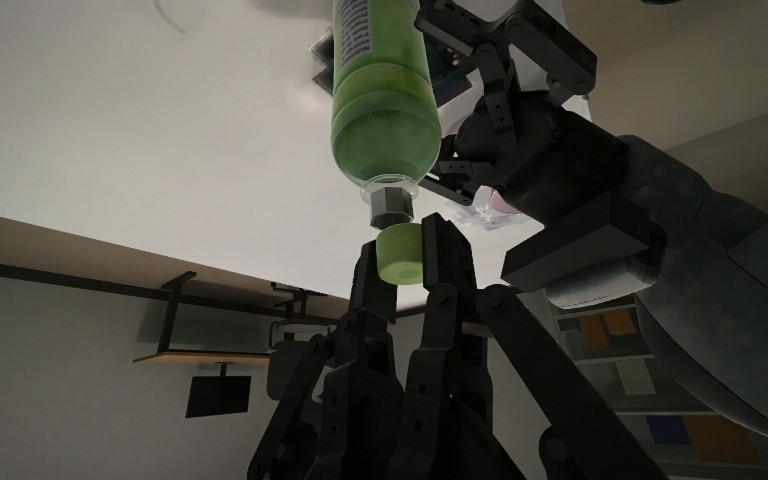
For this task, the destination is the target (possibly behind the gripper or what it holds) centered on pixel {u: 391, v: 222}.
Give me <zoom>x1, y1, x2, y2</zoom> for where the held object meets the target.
<zoom>330, 140, 510, 320</zoom>
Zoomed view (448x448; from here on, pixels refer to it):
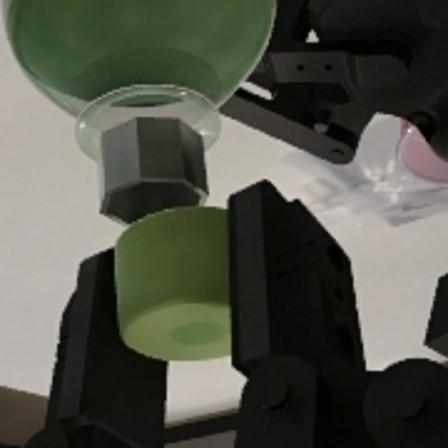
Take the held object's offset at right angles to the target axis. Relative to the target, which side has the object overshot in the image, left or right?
Right
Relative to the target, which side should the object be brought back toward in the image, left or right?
Left
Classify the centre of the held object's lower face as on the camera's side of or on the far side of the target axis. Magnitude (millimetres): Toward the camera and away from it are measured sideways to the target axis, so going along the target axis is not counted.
12.0 mm to the camera's side
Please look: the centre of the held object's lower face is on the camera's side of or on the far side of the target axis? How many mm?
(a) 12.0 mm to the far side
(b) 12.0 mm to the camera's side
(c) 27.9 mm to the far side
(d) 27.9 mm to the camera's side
b
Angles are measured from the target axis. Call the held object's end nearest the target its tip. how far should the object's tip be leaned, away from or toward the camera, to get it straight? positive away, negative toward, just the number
-5°
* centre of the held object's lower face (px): (190, 247)
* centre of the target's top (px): (153, 204)
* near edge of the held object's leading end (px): (188, 206)
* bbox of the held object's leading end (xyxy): [114, 206, 266, 282]
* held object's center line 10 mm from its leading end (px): (194, 294)
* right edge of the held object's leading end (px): (266, 241)
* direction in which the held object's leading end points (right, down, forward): [-0.04, -0.86, 0.50]
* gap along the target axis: 16.3 mm
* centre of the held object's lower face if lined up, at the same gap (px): (158, 274)
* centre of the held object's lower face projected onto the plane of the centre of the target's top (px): (183, 173)
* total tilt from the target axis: 5°
